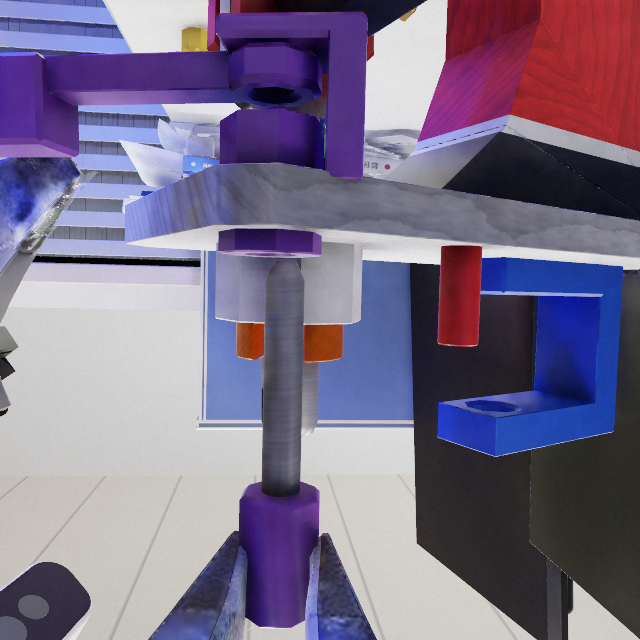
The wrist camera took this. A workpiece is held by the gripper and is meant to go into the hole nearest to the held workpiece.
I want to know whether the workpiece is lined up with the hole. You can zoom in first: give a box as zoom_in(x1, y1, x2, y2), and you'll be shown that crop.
zoom_in(200, 210, 440, 450)
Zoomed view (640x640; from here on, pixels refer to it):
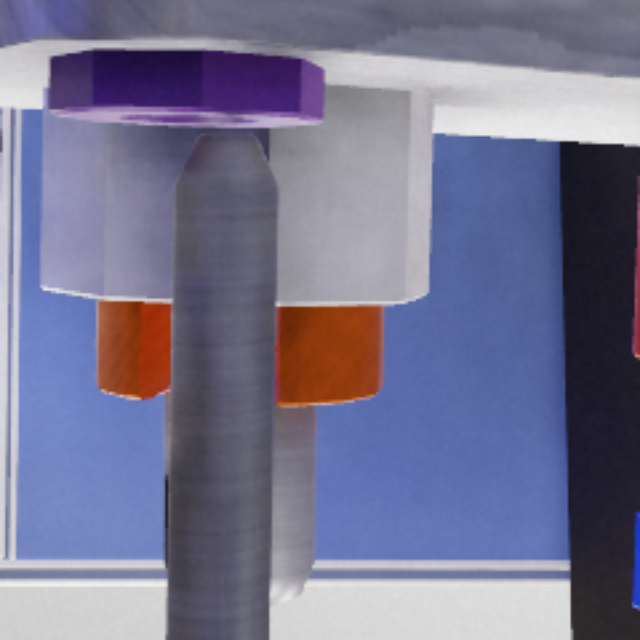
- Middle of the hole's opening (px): (188, 119)
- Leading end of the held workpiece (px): (227, 133)
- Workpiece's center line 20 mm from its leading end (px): (221, 433)
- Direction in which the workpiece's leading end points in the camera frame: [0.02, -1.00, -0.04]
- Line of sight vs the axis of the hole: 87°
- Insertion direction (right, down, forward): [0.03, -1.00, -0.06]
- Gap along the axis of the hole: 1.2 mm
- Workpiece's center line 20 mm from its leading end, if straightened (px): (221, 432)
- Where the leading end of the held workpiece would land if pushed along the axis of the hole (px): (228, 115)
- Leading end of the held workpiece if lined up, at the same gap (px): (187, 137)
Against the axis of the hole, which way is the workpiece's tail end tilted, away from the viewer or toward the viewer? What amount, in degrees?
Toward, 1°
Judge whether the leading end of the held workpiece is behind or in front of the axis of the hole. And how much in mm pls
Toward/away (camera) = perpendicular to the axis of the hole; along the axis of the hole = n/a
Hard to tell from this view: probably between 16.0 mm in front and 2.0 mm in front. I'd look again from closer, or from another side.
